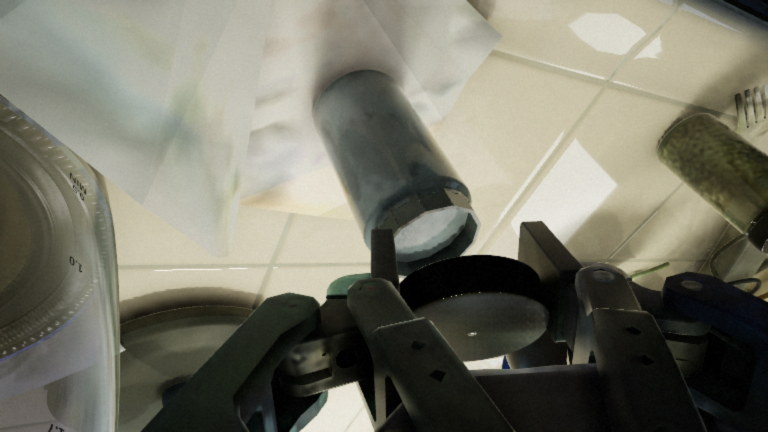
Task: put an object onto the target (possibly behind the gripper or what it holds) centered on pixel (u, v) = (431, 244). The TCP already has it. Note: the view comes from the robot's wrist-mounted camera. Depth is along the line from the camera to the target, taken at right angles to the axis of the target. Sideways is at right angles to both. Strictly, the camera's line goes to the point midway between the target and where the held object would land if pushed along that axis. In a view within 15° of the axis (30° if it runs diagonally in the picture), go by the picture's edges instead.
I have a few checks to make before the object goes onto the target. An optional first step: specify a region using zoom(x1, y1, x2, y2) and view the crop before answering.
zoom(270, 80, 550, 360)
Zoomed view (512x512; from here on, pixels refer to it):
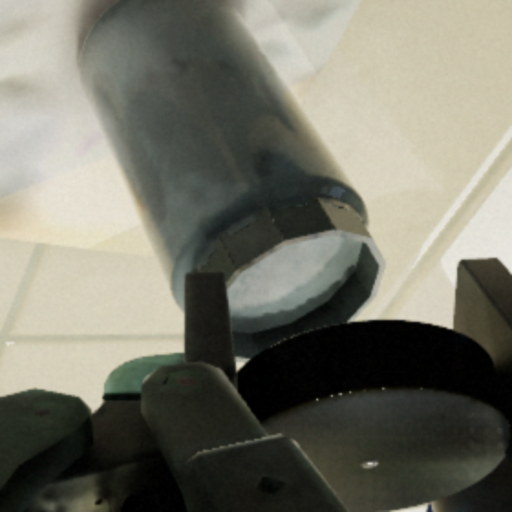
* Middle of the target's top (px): x=296, y=301
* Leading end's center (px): x=357, y=393
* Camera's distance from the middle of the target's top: 18.0 cm
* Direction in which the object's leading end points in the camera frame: [-0.04, -0.79, 0.62]
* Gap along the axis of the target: 28.4 mm
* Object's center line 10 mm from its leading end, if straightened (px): x=386, y=444
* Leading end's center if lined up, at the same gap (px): x=362, y=422
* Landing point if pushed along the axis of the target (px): x=288, y=268
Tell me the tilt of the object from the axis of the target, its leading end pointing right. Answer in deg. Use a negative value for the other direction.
18
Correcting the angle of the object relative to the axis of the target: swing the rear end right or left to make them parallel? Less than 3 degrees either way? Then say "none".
Right
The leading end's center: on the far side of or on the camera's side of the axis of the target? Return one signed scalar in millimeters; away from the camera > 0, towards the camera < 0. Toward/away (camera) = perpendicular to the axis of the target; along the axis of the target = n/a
-10.7
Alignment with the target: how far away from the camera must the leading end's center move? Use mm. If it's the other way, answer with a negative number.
10.7
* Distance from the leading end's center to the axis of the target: 10.8 mm
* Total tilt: 18 degrees
